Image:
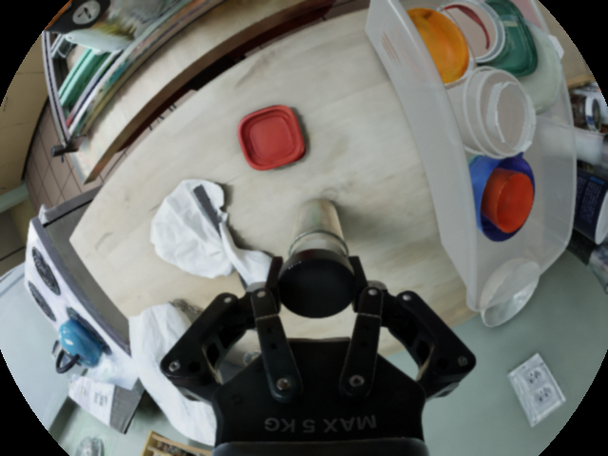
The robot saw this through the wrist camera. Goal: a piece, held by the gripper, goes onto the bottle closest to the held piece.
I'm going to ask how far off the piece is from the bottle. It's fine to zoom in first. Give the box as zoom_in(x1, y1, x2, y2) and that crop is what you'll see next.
zoom_in(250, 200, 390, 340)
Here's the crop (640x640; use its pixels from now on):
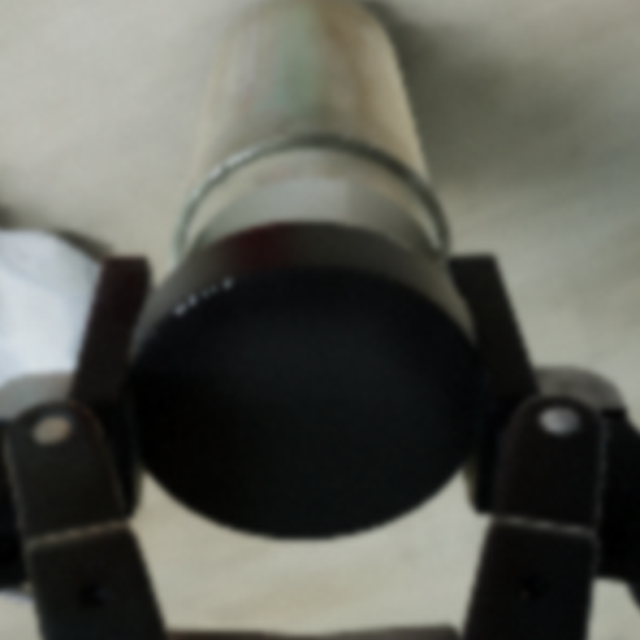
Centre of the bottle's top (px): (312, 295)
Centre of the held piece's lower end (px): (304, 369)
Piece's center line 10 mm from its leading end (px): (305, 414)
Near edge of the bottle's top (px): (309, 176)
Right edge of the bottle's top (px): (444, 290)
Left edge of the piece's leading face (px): (132, 372)
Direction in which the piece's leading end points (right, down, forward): [0.03, -0.42, 0.91]
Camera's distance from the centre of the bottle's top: 17.5 cm
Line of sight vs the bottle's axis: 34 degrees
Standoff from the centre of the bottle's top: 28.0 mm
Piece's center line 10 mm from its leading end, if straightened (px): (304, 413)
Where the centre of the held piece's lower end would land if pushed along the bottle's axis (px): (302, 265)
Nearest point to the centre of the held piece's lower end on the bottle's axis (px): (315, 400)
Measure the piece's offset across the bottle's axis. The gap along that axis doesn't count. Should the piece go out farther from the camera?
Yes
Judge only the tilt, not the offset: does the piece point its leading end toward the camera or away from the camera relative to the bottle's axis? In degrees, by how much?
0 degrees
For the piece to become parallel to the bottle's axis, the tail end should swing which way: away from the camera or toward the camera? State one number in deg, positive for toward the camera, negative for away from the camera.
0
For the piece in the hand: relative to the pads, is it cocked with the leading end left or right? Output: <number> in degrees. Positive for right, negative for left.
0
